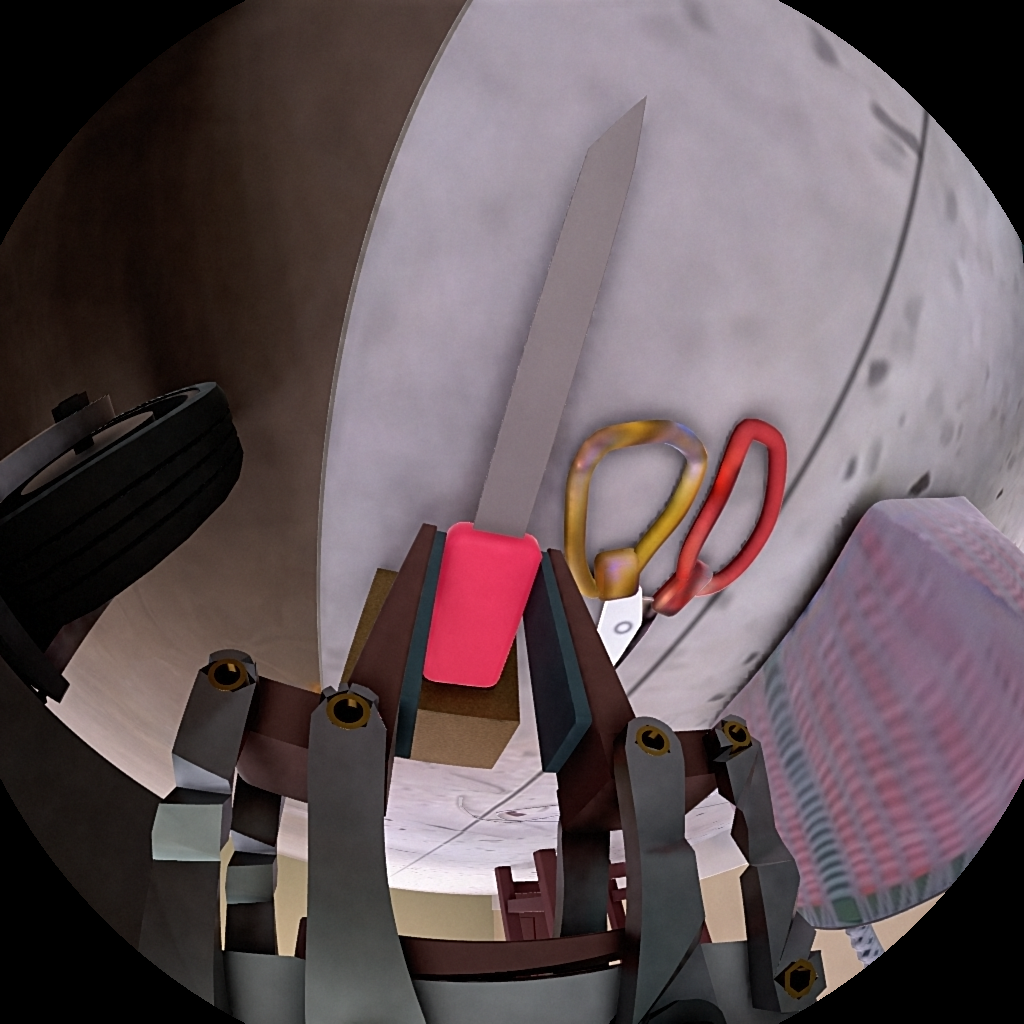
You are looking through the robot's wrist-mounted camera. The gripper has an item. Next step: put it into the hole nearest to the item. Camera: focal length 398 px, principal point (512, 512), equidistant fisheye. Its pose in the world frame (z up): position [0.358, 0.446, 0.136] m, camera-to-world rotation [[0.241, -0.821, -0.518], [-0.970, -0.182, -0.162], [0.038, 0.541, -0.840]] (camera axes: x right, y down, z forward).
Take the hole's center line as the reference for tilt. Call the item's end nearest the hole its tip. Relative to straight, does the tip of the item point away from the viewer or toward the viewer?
toward
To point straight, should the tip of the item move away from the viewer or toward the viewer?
away
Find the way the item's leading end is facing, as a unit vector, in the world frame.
[-0.99, 0.03, 0.15]
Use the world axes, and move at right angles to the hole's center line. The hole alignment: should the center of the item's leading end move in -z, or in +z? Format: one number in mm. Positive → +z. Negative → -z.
-6.4
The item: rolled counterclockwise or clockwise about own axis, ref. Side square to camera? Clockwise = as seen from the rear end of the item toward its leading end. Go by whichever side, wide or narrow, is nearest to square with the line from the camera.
counterclockwise
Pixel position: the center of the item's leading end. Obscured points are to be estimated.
(458, 675)
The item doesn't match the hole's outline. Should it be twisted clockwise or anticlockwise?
clockwise
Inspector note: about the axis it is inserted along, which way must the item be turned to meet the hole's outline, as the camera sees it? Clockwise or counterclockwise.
clockwise
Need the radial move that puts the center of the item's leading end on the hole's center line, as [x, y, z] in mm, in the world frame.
[0.0, -1.1, -6.4]
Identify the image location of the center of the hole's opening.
(458, 672)
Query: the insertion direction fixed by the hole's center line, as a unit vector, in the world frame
[-1.00, 0.00, 0.00]
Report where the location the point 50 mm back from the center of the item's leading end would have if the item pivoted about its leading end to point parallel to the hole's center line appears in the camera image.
(486, 573)
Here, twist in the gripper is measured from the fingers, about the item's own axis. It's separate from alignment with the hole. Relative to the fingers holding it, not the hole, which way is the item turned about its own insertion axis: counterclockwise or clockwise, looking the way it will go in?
Counterclockwise
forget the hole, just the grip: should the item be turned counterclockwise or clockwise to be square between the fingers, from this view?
clockwise
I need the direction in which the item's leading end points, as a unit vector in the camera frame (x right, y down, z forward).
[-0.26, 0.89, 0.38]
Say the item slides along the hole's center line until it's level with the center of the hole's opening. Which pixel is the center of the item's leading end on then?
(455, 686)
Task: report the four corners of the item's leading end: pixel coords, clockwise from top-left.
(424, 660), (490, 669), (492, 690), (423, 682)
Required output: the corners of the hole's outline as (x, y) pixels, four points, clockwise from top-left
(423, 653), (496, 664), (496, 691), (419, 680)
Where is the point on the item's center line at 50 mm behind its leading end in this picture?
(491, 557)
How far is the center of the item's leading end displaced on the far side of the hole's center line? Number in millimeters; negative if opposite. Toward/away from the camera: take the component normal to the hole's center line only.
-6.5
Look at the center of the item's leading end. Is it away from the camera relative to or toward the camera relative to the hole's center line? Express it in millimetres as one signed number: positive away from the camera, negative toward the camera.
-6.5
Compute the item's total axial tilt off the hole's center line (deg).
9 degrees
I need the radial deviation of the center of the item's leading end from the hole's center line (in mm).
6.5 mm
